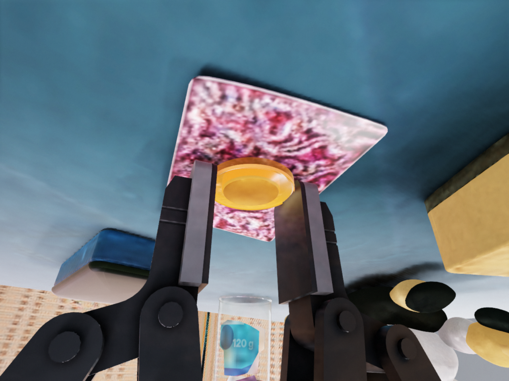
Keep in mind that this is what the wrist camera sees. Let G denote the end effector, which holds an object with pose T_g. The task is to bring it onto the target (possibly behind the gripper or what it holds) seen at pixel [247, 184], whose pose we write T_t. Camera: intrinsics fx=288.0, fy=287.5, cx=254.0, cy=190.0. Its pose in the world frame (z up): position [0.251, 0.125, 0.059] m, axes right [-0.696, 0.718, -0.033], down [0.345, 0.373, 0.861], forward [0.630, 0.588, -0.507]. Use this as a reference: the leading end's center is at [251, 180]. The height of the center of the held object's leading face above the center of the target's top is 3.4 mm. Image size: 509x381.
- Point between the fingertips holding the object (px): [249, 201]
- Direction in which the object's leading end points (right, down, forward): [0.00, -0.87, 0.49]
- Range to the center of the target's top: 10.9 cm
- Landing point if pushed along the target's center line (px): [251, 171]
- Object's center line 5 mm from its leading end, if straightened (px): [250, 192]
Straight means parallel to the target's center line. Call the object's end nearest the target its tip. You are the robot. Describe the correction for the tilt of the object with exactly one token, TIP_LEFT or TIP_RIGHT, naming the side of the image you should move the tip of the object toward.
TIP_RIGHT
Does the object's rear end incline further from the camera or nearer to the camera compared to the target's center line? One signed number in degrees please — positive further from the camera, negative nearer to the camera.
+1
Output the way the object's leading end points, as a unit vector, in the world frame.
[0.01, -0.04, -1.00]
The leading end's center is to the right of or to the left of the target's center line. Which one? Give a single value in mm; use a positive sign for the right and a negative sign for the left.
+1.3
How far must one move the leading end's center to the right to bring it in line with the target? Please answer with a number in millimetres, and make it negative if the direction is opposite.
-1.3
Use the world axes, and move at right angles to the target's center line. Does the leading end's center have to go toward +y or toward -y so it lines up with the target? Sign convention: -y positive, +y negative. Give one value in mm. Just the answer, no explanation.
-4.7
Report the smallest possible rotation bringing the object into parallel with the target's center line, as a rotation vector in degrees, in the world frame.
[2, 1, 0]
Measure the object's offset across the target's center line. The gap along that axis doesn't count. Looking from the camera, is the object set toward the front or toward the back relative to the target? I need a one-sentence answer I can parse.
It is set toward the front.
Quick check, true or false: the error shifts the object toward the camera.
True
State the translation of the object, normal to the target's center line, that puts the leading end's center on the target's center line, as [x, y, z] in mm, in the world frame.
[7.1, 4.7, 0.0]
